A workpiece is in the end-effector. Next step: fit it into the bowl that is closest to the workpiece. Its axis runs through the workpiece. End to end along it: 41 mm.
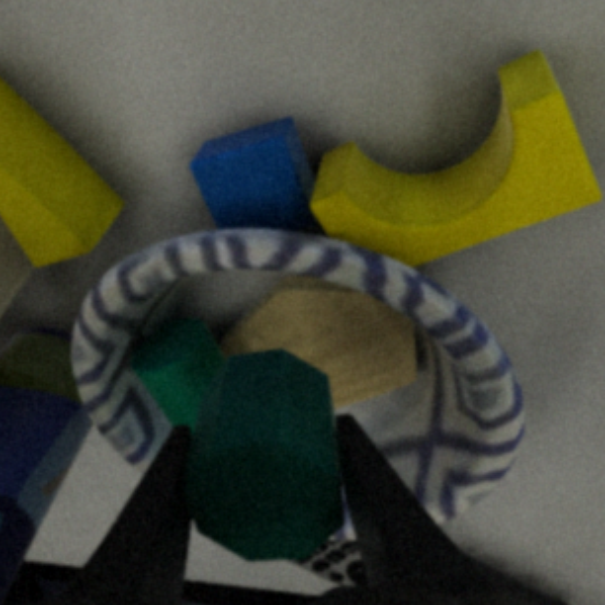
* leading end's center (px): [268, 403]
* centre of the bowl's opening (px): [273, 422]
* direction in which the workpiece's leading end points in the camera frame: [0.09, -0.42, 0.90]
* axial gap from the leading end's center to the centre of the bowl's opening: 9.2 mm
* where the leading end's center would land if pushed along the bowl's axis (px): [274, 380]

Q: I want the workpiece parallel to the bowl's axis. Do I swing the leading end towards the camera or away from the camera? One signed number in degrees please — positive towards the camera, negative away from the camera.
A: +14

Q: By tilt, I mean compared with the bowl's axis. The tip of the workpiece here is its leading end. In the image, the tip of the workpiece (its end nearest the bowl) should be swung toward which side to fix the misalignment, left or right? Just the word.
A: right

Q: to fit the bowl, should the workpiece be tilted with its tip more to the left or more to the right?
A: right

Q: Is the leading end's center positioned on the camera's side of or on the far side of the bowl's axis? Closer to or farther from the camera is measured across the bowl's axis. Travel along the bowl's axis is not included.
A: camera's side
